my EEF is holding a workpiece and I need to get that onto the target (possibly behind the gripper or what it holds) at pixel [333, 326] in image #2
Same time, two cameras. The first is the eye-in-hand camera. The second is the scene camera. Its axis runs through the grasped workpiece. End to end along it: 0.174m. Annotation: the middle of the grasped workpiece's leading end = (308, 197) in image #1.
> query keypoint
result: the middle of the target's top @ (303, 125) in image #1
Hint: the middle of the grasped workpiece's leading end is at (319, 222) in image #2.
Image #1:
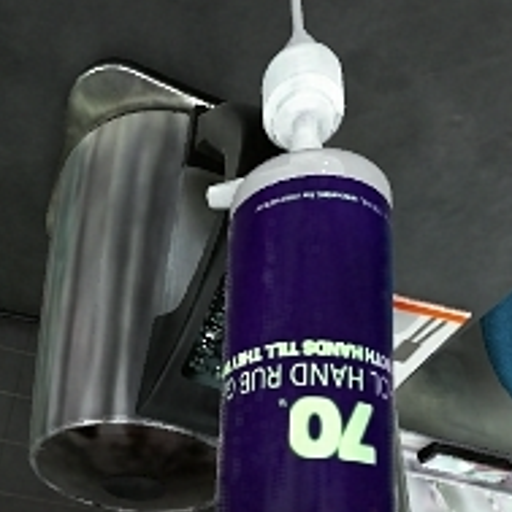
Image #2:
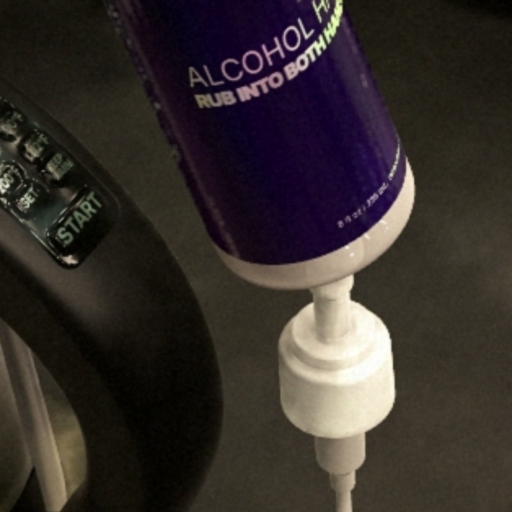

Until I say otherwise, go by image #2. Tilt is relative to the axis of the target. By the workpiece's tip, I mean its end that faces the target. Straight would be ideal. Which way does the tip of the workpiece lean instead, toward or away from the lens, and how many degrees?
Toward the lens, 2°
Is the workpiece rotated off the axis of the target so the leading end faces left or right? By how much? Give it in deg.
14° right
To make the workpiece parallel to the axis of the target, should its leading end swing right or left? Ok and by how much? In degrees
14° left
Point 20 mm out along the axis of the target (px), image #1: (306, 163)
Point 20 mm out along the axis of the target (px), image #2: (329, 266)
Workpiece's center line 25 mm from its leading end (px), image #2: (285, 143)
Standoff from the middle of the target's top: 34.1 mm
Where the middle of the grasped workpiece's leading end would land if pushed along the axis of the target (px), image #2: (326, 326)
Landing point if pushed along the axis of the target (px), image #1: (303, 130)
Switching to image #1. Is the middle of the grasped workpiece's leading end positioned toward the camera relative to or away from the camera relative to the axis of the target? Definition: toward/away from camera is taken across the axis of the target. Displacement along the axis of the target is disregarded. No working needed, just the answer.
Away
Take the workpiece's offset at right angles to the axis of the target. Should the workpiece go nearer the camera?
Yes
